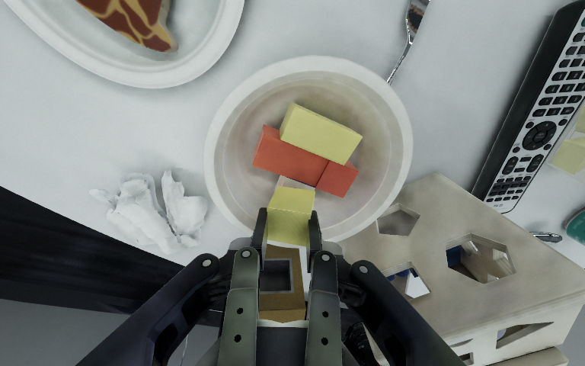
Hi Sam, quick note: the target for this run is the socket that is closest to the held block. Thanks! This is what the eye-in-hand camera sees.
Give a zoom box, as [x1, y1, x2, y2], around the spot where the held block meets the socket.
[230, 160, 400, 330]
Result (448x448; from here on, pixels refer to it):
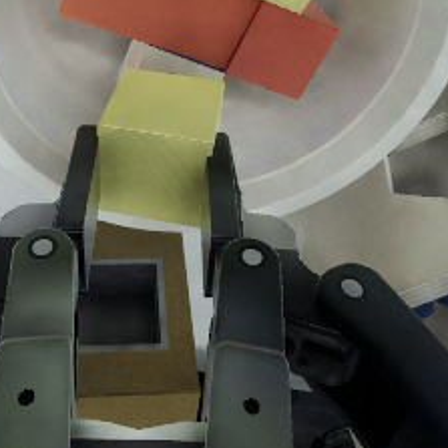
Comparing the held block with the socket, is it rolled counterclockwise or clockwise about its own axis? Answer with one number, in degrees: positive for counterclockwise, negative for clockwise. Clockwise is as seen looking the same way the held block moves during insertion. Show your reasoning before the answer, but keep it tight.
Across its leading end, its midline runs from [112, 175] to [209, 192]
Matched to the socket, that would run from [110, 184] to [209, 183]
So it's rolled about 15° clockwise
Answer: -15
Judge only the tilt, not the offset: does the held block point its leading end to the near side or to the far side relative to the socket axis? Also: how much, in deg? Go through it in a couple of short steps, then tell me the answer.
Leading end at [160, 183]
20 mm back along its center line: [163, 130]
If it were straight, that would be at [163, 130]
The difference has a component of 0.4 px to the far side
At about 2.19 px/mm, that's 0.4 / 2.19 = 0.2 mm
Its rear end leans asin(0.2 / 20) = 1° that way, so its leading end points to the near side
Answer: near side, 1 deg
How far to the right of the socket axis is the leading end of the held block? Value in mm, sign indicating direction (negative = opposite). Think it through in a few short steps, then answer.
Leading end at [160, 183], socket at [113, 301]
Gap along the axis ≈ 56.6 mm
Pushed straight in, it lands at [152, 303]
Its miss has a component of 39.4 px right
Scale that way ≈ 2.83 px/mm
Offset = 39.4 / 2.83 = 13.9 mm
Answer: 13.9
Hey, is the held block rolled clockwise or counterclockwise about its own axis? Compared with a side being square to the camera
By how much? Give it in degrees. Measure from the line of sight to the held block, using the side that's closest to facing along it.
clockwise, 9 deg
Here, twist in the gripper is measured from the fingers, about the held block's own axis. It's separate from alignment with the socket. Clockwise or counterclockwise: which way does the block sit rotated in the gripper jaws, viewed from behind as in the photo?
Clockwise
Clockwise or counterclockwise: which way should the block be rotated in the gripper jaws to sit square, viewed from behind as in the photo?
Counterclockwise
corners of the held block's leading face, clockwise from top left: [124, 145], [215, 159], [203, 230], [97, 210]
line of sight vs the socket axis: 36 deg
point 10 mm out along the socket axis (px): [113, 283]
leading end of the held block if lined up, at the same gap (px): [113, 181]
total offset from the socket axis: 13.9 mm
